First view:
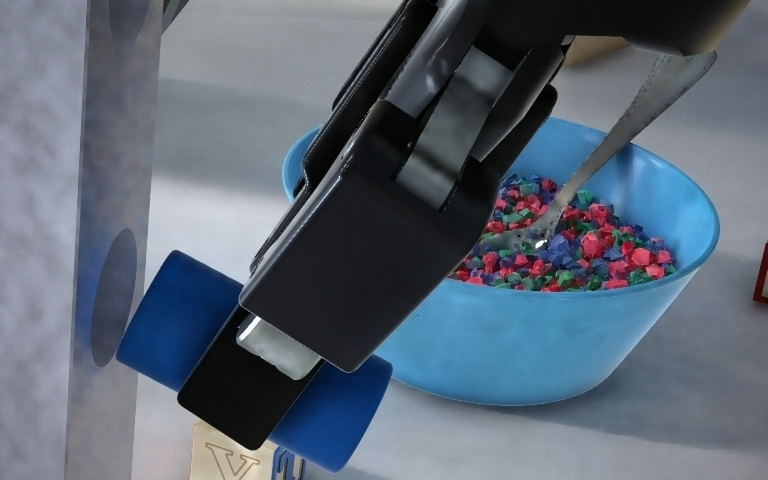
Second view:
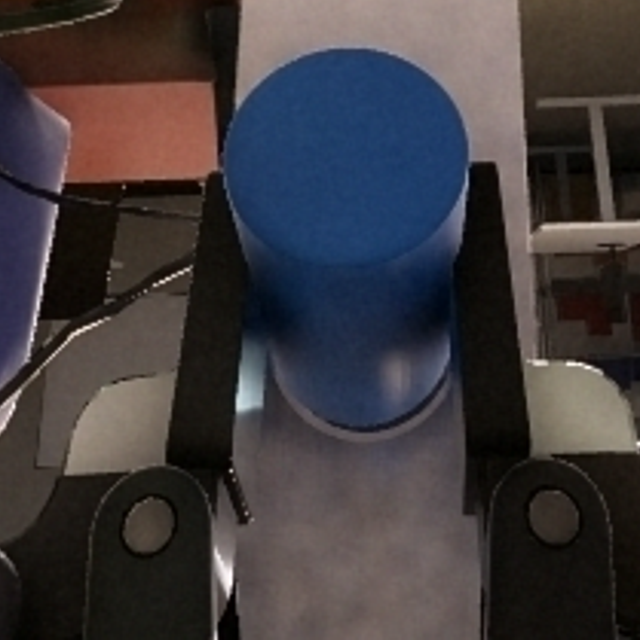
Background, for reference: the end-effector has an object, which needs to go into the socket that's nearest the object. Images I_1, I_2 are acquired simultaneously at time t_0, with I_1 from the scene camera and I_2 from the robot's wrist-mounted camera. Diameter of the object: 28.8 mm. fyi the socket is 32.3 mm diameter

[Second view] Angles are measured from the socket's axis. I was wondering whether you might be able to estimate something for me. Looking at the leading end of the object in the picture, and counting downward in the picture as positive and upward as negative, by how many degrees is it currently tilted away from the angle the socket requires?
+20°
